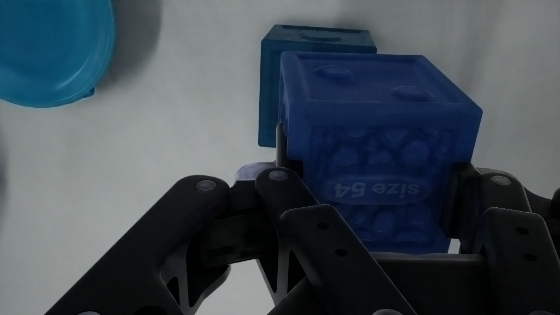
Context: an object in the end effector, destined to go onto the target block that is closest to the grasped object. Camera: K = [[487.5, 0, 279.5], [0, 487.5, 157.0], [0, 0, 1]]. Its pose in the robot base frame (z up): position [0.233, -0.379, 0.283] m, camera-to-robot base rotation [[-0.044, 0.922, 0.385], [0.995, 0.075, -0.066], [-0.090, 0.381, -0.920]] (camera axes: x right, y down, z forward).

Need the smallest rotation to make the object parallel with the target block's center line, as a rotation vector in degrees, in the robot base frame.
[7, -6, 0]

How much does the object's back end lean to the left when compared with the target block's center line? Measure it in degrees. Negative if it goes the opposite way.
-7

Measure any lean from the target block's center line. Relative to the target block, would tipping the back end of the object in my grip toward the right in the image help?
No

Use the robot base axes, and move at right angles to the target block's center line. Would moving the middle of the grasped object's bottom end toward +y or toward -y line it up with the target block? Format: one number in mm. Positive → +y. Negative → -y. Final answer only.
-13.2

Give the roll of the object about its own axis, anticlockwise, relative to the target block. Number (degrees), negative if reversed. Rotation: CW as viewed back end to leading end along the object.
0

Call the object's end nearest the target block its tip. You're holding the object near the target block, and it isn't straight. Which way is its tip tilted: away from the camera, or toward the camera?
toward

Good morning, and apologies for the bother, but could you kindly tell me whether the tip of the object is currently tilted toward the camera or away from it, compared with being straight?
Toward

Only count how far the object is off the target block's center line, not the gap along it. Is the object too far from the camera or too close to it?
Too close to the camera, by 4.7 mm.

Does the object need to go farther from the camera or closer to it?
Farther from the camera, by 4.7 mm.

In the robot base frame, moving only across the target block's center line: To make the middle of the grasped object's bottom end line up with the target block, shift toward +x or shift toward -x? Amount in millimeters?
5.9 mm +x

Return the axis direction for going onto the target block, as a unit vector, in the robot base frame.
[0.00, 0.00, -1.00]

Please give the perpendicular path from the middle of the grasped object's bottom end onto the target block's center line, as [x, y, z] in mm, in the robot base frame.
[5.9, -13.2, 0.0]
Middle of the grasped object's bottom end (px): (346, 118)
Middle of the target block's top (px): (314, 100)
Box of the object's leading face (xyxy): [275, 50, 425, 178]
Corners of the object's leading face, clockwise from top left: (280, 50), (425, 53), (402, 178), (275, 176)
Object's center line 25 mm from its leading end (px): (357, 148)
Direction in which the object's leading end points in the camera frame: [-0.03, -0.47, 0.88]
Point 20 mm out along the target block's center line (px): (313, 112)
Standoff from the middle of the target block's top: 44.9 mm
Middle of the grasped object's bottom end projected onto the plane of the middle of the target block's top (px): (342, 90)
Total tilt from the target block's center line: 9°
